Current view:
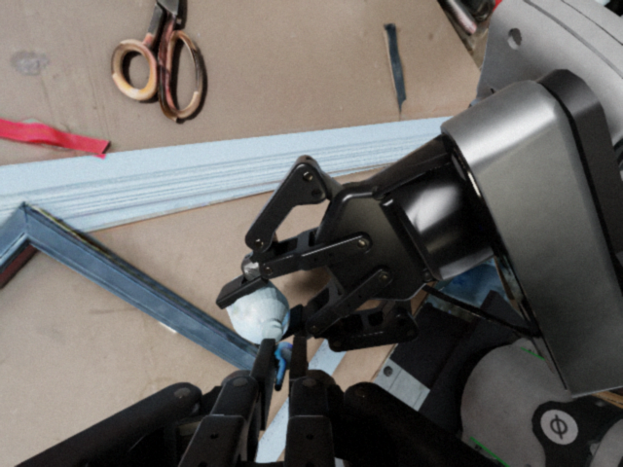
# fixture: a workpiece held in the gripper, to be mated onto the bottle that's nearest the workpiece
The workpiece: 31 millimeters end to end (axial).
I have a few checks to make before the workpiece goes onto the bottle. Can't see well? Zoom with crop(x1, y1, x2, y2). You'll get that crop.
crop(250, 320, 350, 420)
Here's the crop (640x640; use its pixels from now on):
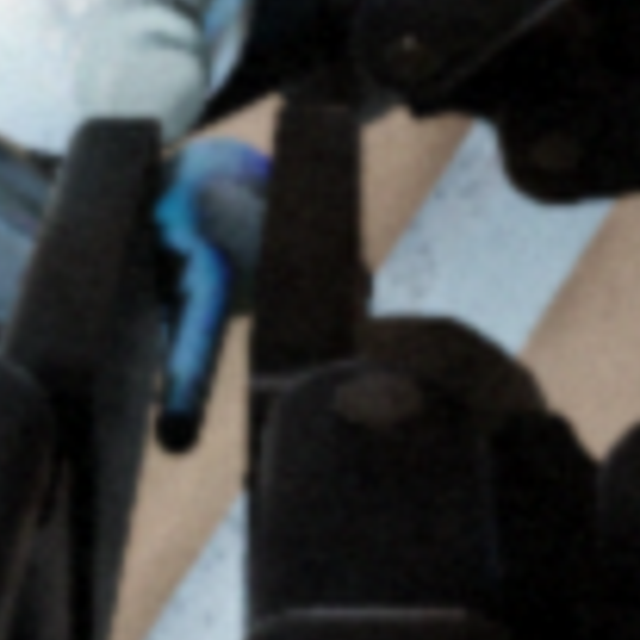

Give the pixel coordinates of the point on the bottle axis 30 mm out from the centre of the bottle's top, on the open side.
(273, 265)

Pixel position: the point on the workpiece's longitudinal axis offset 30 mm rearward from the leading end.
(173, 413)

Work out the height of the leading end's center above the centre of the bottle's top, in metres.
0.0178 m

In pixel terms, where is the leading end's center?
(217, 219)

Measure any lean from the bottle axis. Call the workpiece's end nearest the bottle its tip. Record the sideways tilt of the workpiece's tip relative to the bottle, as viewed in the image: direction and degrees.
Right, 23°

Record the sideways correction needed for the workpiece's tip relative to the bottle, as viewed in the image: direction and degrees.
Left, 23°

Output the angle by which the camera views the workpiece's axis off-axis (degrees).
23°

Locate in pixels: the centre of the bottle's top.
(157, 97)

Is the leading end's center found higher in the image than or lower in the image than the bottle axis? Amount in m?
lower, 0.0024 m

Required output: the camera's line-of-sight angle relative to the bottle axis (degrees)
29°

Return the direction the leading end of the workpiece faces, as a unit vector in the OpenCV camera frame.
[0.01, -0.03, 1.00]

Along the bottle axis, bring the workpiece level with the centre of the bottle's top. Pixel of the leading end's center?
(154, 124)

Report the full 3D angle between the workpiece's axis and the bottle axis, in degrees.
24°
